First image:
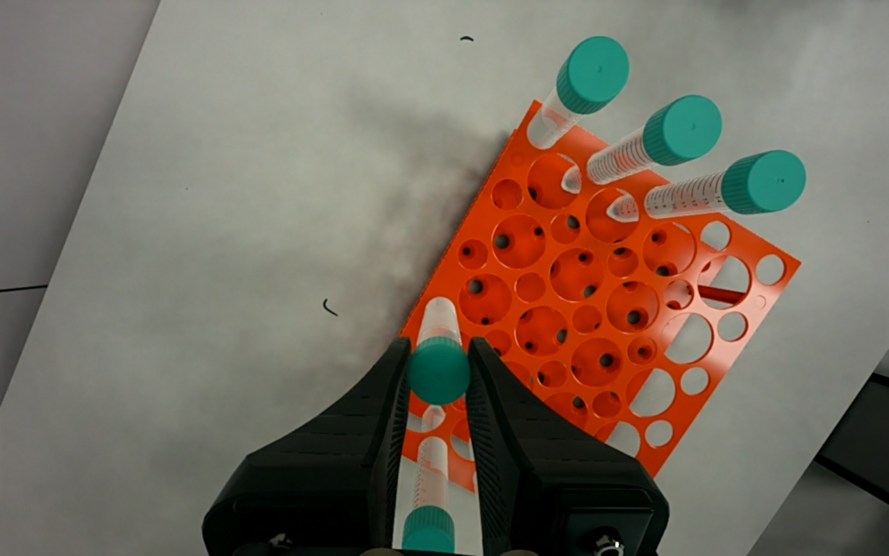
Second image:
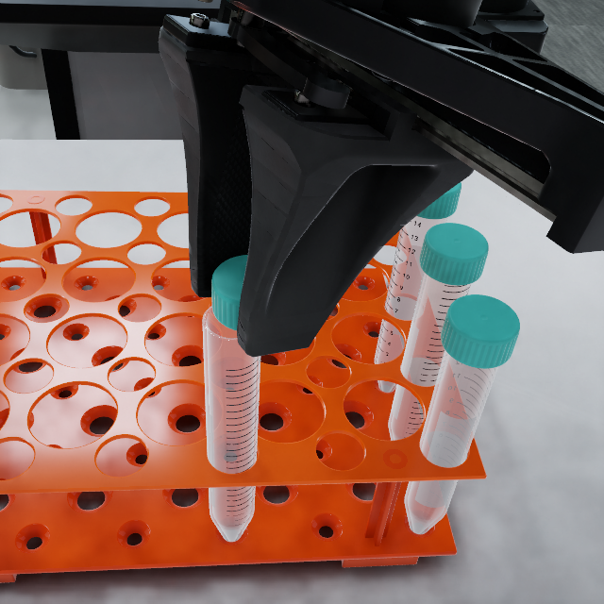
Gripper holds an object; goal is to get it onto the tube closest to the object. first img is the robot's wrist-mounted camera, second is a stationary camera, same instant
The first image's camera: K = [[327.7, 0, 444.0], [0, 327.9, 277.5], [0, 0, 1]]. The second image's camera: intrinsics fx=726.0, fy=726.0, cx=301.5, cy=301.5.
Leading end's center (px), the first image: [439, 364]
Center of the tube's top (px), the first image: [439, 346]
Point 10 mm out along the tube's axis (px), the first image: [438, 356]
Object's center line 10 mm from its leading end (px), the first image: [439, 375]
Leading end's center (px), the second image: [250, 306]
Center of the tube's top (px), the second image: [232, 319]
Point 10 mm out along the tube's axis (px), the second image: [232, 292]
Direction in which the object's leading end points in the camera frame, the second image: [-0.04, 0.74, 0.68]
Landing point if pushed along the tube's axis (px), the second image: [250, 312]
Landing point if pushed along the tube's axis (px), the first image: [439, 362]
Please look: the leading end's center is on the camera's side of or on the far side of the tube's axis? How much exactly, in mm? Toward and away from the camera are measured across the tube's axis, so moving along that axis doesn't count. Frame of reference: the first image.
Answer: Far side, 6 mm
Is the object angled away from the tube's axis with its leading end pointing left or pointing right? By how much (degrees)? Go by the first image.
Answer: 0°
